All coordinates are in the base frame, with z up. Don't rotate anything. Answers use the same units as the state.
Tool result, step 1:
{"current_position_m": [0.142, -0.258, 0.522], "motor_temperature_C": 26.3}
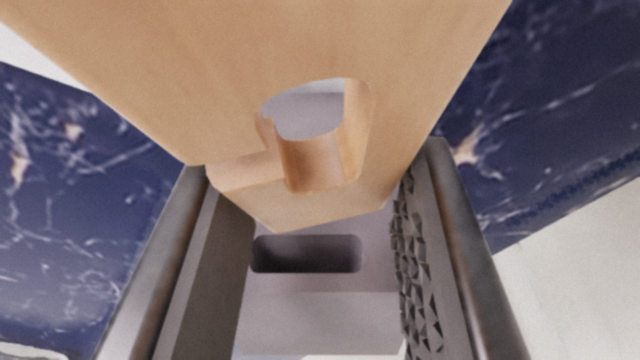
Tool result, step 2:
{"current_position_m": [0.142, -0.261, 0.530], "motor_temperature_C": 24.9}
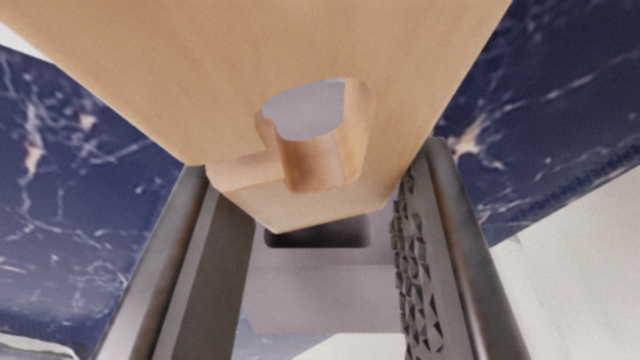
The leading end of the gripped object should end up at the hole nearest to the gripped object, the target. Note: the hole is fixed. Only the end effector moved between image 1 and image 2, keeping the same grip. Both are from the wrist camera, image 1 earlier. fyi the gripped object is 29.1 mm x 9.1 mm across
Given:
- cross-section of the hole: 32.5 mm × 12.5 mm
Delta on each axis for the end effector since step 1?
[0.000, -0.003, 0.008]

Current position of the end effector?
[0.142, -0.261, 0.530]

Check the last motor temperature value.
24.9 C
